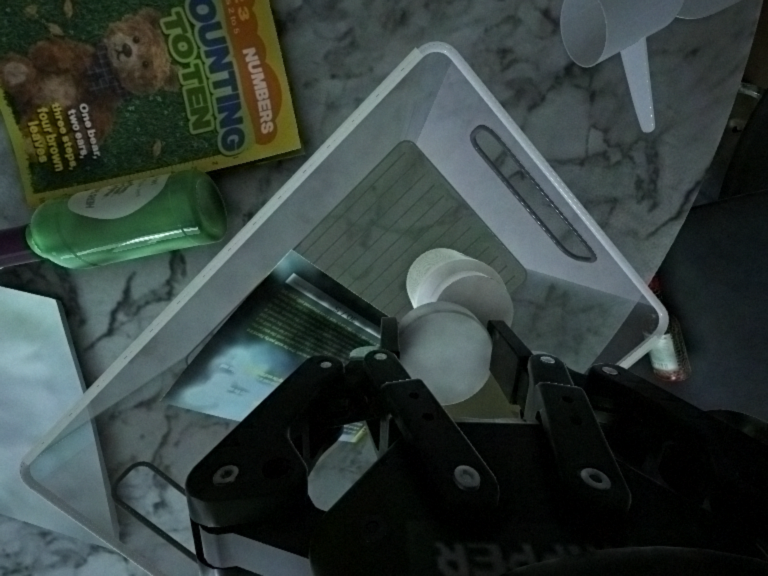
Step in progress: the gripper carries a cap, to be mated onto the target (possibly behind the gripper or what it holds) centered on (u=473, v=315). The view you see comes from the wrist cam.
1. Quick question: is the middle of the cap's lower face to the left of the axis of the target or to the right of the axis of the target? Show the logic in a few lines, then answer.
Leading end at (438, 346), target at (473, 315)
Gap along the axis ≈ 4.3 mm
Pushed straight on, it lands at (436, 343)
Its miss has a component of 35.8 px left
Scale that way ≈ 1.96 px/mm
Offset = 35.8 / 1.96 = 18.3 mm
Answer: Left
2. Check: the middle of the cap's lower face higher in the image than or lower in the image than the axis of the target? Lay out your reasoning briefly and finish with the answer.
Leading end at (438, 346), target at (473, 315)
Gap along the axis ≈ 4.3 mm
Pushed straight on, it lands at (436, 343)
Its miss has a component of 28.0 px toward the bottom of the picture
Scale that way ≈ 1.89 px/mm
Offset = 28.0 / 1.89 = 14.8 mm
Answer: Lower
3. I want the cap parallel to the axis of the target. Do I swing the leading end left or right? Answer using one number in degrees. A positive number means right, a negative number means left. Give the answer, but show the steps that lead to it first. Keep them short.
Leading end at (438, 346)
10 mm back along its center line: (441, 354)
If it were straight, that would be at (441, 354)
The difference has a component of 0.3 px left
At about 2.12 px/mm, that's 0.3 / 2.12 = 0.1 mm
Its tail end leans asin(0.1 / 10) = 1° that way, so its leading end points right
Answer: -1
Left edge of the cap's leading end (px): (390, 346)
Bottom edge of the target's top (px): (471, 353)
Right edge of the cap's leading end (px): (485, 346)
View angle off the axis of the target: 22 degrees
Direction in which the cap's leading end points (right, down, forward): [-0.01, -0.22, 0.98]
